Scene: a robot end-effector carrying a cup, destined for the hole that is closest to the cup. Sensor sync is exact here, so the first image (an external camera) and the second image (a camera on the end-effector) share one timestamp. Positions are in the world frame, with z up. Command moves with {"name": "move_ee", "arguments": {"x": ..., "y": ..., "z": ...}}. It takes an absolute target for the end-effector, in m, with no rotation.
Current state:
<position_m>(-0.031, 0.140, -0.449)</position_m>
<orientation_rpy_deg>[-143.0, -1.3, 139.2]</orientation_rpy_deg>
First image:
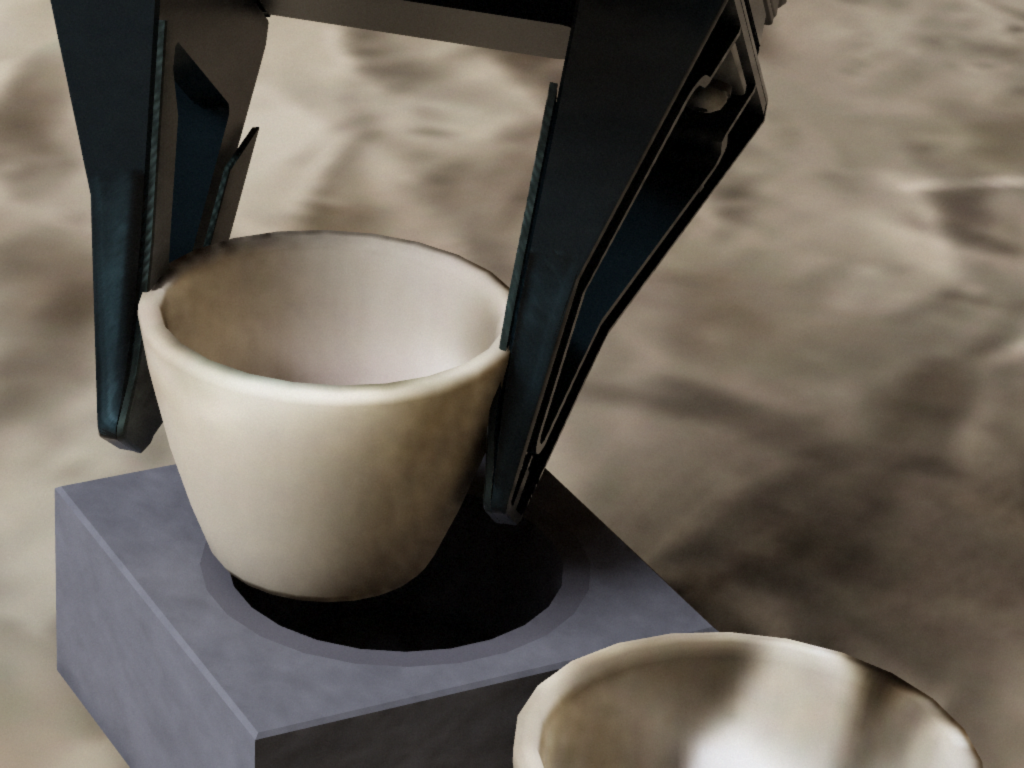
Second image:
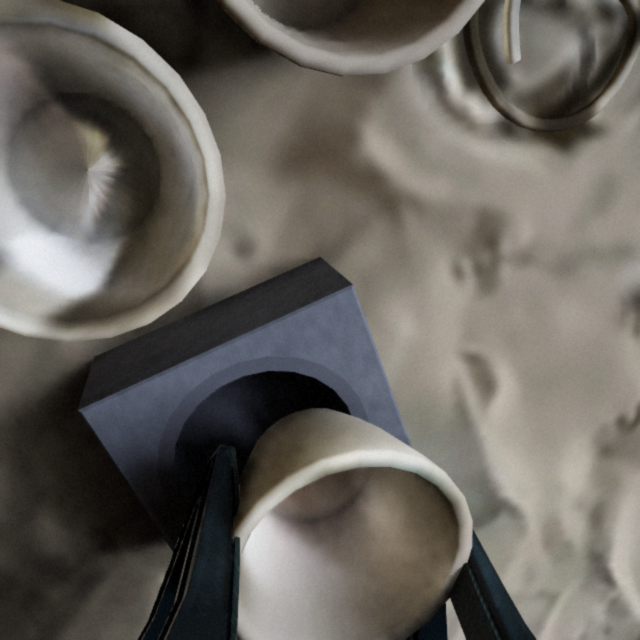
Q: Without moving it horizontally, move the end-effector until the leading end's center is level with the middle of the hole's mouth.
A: {"name": "move_ee", "arguments": {"x": -0.031, "y": 0.140, "z": -0.450}}
